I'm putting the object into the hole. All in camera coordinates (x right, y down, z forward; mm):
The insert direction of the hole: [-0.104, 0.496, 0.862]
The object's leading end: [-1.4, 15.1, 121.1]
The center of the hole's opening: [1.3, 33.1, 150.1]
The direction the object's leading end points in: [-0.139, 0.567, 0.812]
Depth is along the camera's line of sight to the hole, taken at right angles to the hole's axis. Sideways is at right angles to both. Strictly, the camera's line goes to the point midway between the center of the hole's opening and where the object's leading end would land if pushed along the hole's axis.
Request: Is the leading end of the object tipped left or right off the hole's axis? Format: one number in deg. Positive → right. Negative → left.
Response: -1

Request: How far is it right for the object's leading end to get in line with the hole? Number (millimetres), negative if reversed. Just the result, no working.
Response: 6.3

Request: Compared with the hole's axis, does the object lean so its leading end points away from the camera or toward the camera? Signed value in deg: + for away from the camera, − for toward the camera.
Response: -5
